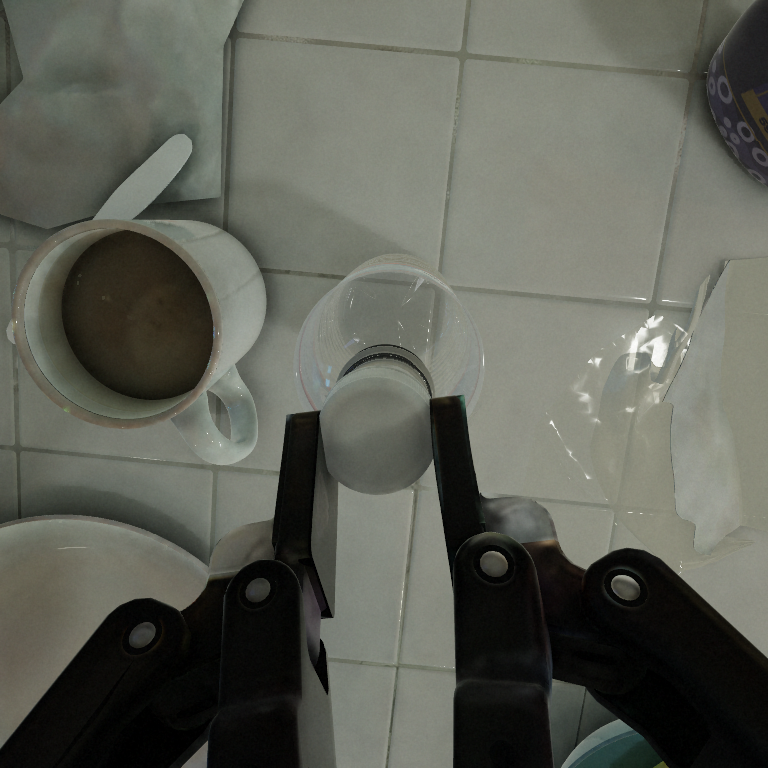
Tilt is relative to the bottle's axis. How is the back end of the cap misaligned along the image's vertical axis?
Tilted up
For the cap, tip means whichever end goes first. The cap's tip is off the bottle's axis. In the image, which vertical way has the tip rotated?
Down
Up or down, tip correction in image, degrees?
Up 2°
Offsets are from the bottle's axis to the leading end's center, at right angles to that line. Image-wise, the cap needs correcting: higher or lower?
Lower
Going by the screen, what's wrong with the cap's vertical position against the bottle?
It's high
